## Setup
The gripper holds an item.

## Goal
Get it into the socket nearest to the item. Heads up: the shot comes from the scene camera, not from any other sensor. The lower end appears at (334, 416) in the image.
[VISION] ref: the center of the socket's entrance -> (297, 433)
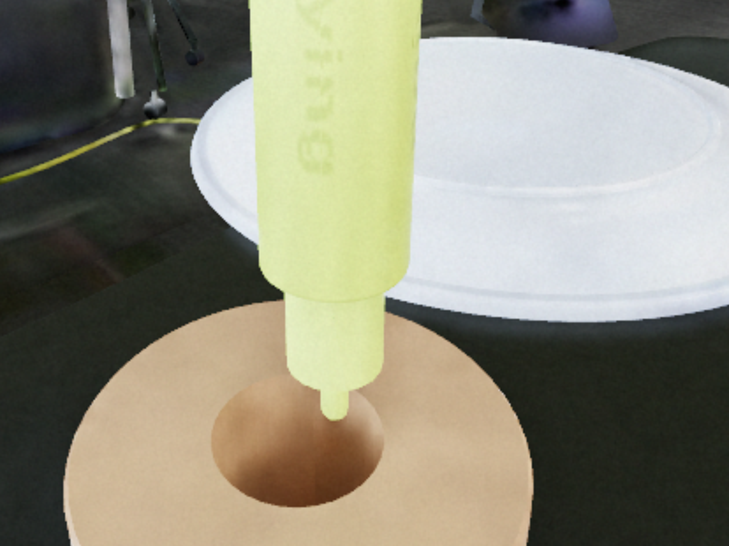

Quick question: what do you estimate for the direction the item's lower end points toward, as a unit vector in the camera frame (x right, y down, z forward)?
[0.02, 0.93, 0.37]

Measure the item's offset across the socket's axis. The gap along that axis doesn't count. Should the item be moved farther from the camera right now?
No

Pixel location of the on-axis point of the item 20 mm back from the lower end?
(334, 244)

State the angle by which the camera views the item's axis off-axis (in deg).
48

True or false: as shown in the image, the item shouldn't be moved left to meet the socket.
False

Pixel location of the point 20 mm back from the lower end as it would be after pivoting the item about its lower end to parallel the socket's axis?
(333, 248)

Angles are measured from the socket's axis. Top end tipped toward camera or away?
away

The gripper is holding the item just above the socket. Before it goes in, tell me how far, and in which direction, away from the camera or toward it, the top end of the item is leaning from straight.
2 degrees, away from the camera

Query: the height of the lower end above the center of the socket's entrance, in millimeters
2

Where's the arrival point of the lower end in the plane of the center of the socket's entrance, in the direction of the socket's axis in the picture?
(334, 428)
